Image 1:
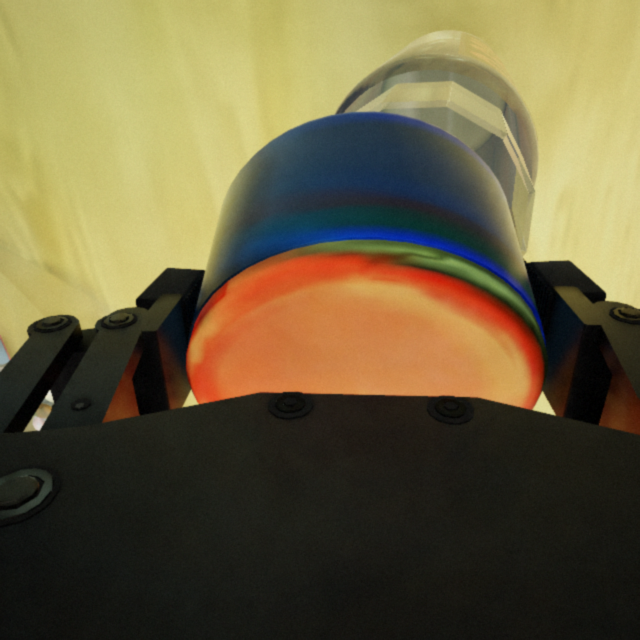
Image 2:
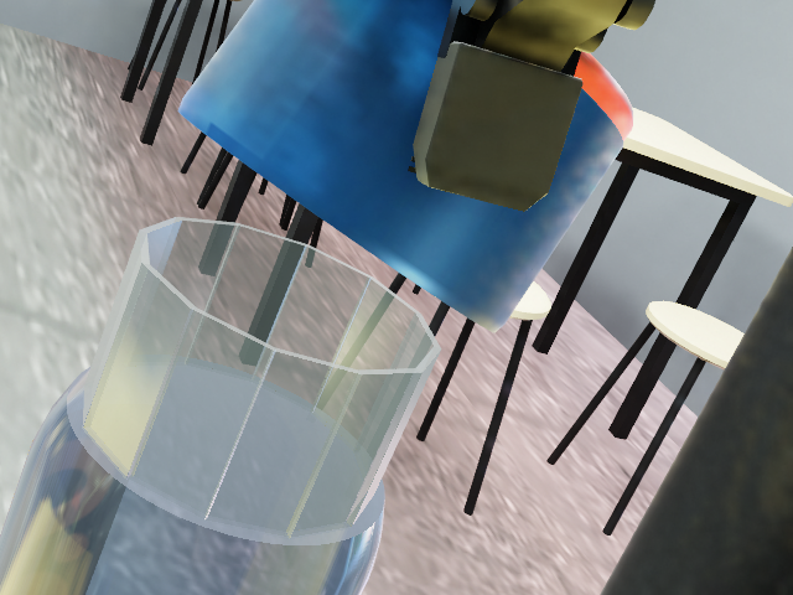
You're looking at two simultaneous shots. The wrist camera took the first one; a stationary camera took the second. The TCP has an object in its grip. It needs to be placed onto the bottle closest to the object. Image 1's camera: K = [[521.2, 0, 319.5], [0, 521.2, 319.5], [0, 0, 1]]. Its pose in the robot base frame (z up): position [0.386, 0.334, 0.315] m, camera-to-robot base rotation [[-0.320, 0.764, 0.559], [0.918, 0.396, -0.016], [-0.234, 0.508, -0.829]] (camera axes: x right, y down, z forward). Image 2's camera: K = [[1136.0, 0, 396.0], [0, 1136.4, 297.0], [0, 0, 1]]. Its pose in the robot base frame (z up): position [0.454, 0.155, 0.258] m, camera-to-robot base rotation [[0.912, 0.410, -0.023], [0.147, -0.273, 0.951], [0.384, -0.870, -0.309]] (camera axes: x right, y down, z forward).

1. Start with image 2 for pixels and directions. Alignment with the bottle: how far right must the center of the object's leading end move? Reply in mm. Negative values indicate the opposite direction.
-2.8

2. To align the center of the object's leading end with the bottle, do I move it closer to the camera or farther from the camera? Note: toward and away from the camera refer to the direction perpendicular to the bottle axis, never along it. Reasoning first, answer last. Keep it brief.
Image 2: leading end at (339, 222), bottle at (293, 290)
Image 1: leading end at (361, 247), bottle at (412, 221)
Let g be the gap along the axis, d the offset away from image 2's camera, and s the offset to the right in image 2
s ≈ 2.8 mm
In image 2 it looks 13.1 mm out along the axis: 0.94 g + 0.34 d = 13.1
In image 1 it looks -9.7 mm across the axis (right is positive): 1.0 d - 0.09 s = -9.7
Solving: g = 17.4 mm, d = -9.4 mm
=> farther

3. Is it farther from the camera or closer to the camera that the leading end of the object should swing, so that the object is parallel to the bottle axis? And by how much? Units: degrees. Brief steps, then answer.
If it were straight, the object would be seen about 74° from end-on
It's seen about 88° from end-on
Its back end leans 88 - 74 = 14° farther from the camera, so its leading end points closer to the camera
=> farther, 14 degrees

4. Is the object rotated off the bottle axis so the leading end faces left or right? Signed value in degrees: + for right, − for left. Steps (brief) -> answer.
Leading end at (339, 222)
20 mm back along its center line: (409, 121)
If it were straight, that would be at (385, 109)
The difference has a component of 27.0 px right
At about 6.24 px/mm, that's 27.0 / 6.24 = 4.3 mm
Its back end leans asin(4.3 / 20) = 12° that way, so its leading end points left
=> -12
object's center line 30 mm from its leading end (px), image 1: (361, 350)
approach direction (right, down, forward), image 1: [0.23, -0.51, 0.83]
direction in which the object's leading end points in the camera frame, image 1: [0.05, -0.73, 0.68]
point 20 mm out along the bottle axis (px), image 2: (335, 188)
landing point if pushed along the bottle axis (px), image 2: (301, 314)
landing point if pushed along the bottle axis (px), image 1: (372, 220)
